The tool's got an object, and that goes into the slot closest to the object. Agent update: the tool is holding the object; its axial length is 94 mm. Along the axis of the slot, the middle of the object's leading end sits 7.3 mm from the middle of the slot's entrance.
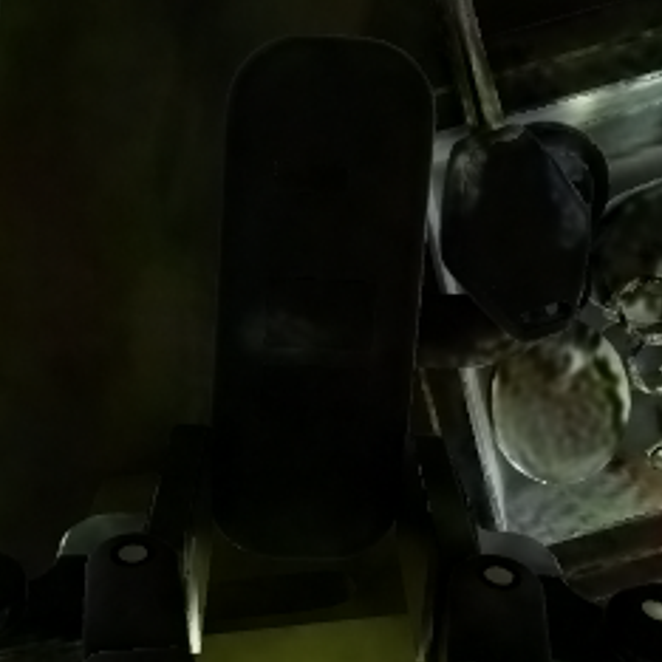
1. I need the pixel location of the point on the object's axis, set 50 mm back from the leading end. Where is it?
x=317, y=290
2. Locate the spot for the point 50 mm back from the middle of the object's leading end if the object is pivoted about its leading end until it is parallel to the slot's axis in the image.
x=276, y=290
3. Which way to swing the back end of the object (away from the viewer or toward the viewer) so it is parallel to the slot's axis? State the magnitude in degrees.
away, 2°
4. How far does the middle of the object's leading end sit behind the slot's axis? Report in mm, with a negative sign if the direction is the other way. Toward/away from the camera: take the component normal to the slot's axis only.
-0.6
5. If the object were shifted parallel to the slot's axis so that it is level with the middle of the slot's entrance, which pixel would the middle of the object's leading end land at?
x=303, y=592
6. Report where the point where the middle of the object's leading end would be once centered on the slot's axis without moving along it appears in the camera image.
x=251, y=559
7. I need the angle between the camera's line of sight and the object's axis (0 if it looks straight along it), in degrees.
64°
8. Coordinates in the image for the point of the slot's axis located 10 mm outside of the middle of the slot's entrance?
x=250, y=545
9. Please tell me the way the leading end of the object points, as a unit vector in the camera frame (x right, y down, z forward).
[-0.06, 0.99, 0.15]
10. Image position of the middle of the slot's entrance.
x=254, y=596
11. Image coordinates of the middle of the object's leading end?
x=299, y=555
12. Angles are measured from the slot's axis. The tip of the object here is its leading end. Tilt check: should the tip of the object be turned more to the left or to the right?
right
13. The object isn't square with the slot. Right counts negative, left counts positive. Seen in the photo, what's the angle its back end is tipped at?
-8°
